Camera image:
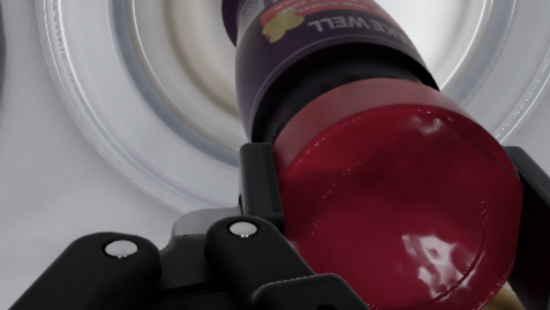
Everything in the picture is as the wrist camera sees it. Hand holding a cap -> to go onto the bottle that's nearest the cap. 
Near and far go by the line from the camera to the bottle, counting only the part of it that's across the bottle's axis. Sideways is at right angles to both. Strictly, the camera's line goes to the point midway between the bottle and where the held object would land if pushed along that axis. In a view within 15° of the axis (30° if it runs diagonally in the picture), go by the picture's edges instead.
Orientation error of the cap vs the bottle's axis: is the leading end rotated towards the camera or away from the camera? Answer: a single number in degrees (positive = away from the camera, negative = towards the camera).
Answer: 10
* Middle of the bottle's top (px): (360, 158)
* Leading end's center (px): (377, 190)
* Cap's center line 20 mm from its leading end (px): (398, 230)
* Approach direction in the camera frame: [-0.10, -0.44, 0.89]
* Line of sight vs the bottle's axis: 33 degrees
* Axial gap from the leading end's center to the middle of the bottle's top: 1.39 cm
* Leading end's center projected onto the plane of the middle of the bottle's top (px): (362, 157)
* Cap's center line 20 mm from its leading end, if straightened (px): (402, 246)
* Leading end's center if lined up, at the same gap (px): (375, 190)
